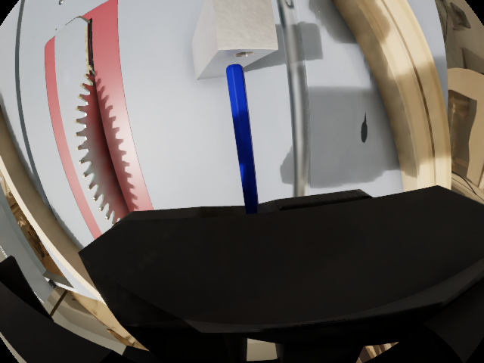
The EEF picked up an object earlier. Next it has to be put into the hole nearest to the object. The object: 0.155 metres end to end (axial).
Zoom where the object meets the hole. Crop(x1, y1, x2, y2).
crop(180, 30, 280, 130)
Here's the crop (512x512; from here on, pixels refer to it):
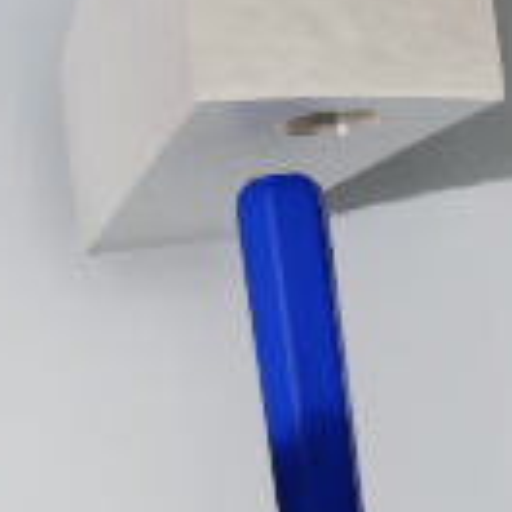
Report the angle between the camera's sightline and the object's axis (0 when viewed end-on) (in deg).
85 degrees
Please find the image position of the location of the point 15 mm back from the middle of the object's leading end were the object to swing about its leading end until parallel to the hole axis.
(301, 379)
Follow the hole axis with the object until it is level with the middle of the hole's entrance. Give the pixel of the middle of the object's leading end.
(271, 129)
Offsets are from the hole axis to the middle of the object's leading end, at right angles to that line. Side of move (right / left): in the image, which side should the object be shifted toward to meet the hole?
Right
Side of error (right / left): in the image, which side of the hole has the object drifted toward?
Left
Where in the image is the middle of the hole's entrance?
(331, 123)
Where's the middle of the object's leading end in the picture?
(277, 175)
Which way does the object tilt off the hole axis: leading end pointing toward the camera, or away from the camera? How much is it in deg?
toward, 5 degrees
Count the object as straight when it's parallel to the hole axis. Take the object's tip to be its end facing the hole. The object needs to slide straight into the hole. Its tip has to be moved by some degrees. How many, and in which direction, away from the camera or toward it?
5 degrees, away from the camera.
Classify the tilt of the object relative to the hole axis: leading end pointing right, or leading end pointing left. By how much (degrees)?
left, 1 degree
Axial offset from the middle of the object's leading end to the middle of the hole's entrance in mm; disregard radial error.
3.5 mm
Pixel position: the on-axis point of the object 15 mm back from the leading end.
(303, 377)
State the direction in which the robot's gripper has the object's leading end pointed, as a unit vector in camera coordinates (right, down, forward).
[-0.12, -0.87, -0.48]
